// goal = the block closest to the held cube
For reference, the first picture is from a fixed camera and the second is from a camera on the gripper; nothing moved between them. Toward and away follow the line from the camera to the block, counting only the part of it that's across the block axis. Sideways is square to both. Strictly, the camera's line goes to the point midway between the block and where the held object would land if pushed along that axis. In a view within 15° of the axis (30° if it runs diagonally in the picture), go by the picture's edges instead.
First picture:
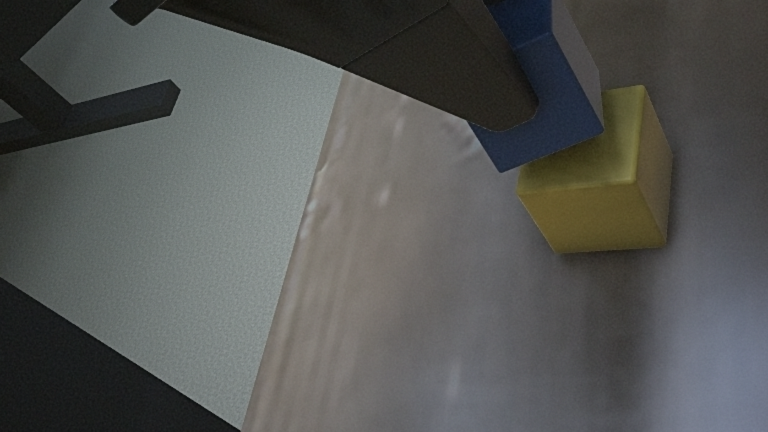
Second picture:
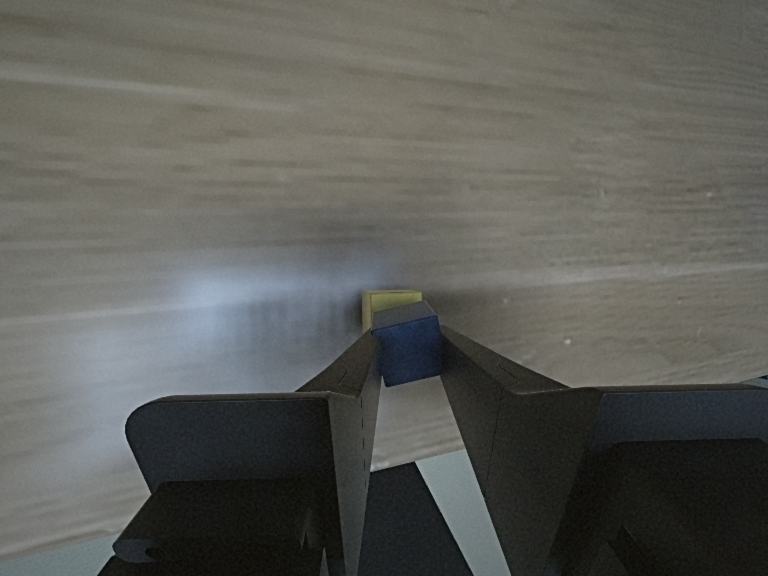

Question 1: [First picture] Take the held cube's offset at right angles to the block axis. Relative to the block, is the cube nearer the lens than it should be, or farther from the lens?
Farther
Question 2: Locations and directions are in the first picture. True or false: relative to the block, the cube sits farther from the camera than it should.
True
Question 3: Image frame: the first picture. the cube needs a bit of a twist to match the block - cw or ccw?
cw
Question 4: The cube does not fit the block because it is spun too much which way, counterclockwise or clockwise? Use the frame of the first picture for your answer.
counterclockwise
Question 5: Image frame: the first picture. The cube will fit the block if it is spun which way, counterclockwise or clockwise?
clockwise
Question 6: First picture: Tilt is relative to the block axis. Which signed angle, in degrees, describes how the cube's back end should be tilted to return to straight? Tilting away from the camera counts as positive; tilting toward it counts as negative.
-15°
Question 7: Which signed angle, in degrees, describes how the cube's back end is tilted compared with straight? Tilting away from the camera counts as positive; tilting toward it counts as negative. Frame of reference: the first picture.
+15°
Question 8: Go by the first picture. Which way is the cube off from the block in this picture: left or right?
left
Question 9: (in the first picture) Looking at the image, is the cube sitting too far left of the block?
Yes
